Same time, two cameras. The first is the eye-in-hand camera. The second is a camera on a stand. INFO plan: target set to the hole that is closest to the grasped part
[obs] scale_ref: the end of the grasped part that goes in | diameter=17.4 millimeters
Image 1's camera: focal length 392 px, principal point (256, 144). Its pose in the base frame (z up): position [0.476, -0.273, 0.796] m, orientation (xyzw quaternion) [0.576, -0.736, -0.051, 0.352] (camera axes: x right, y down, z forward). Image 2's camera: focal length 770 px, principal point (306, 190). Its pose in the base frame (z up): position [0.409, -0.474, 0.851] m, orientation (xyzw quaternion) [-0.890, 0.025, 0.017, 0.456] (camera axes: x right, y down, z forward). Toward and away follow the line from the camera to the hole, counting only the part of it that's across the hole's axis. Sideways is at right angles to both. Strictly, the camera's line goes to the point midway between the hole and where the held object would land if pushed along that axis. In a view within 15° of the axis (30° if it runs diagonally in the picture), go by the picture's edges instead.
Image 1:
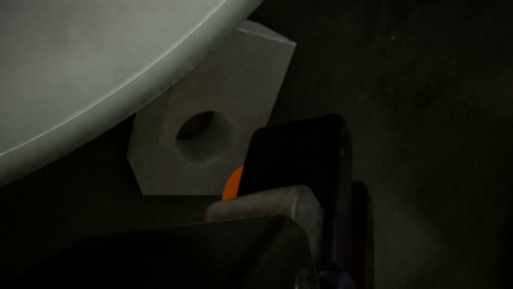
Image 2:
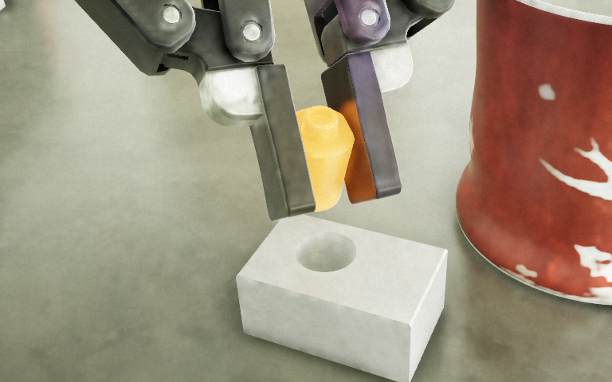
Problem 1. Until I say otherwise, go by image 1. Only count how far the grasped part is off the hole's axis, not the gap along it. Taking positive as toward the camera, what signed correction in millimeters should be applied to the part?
+3.0 mm
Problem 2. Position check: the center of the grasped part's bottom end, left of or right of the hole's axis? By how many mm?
right, 0.4 mm
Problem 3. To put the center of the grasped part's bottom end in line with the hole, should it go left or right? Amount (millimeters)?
left, 0.4 mm
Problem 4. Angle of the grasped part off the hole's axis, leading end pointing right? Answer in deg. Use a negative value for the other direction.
-14.9
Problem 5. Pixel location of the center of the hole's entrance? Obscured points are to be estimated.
(205, 139)
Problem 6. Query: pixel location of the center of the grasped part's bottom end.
(247, 190)
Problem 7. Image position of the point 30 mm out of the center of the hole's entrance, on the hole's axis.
(252, 199)
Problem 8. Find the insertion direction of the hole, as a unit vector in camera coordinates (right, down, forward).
[-0.46, -0.48, 0.75]
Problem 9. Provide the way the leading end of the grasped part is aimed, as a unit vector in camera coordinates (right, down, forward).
[-0.64, -0.30, 0.70]
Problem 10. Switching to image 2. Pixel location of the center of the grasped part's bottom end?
(313, 190)
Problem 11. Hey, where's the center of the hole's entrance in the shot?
(325, 251)
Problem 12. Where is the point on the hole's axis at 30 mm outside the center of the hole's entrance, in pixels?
(321, 168)
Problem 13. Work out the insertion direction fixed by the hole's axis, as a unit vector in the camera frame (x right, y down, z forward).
[0.05, 0.81, 0.58]
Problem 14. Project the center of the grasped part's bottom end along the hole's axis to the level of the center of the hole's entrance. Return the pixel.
(317, 255)
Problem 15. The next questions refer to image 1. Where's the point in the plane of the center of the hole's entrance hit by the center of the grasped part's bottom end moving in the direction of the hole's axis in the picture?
(212, 145)
